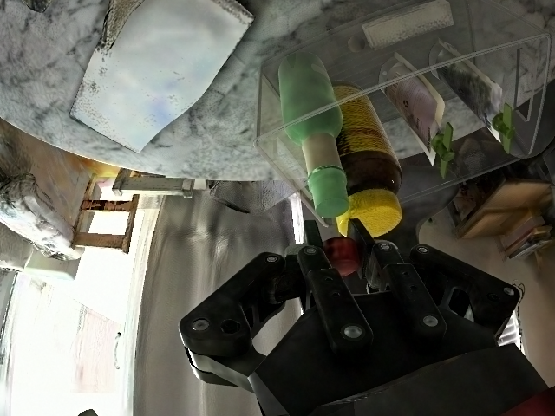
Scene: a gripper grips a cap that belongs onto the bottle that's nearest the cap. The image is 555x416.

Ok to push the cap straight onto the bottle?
No. Tilt the cap's rear end 5° away from the viewer, pivoting on its leading end. Shift the cap 2.3 mm to the right. Then push it straight on.
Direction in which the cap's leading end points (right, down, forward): [-0.04, -0.76, 0.64]
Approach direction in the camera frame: [-0.05, -0.82, 0.57]
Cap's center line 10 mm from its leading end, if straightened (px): [338, 264]
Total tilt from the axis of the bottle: 5°
